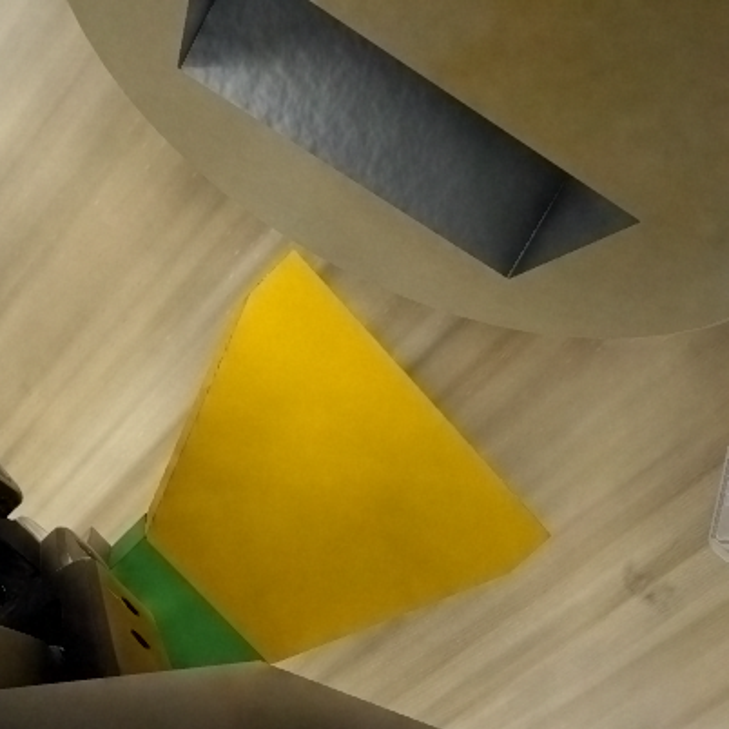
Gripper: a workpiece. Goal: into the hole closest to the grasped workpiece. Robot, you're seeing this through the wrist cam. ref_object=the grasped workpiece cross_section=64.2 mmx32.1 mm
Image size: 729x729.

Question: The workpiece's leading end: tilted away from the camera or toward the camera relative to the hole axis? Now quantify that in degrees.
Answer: 1° toward

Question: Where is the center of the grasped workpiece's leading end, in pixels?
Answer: x=397, y=399

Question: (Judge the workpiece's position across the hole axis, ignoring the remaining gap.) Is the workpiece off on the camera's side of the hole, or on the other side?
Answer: the other side

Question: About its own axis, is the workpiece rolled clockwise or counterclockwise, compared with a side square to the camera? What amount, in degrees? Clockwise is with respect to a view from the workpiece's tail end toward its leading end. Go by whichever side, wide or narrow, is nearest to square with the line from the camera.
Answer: 12° clockwise

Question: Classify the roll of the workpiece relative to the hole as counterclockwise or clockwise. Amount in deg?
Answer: 1° counterclockwise

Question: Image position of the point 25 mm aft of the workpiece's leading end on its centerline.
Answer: x=296, y=495

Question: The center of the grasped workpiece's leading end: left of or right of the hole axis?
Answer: Right

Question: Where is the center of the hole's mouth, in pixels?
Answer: x=383, y=136
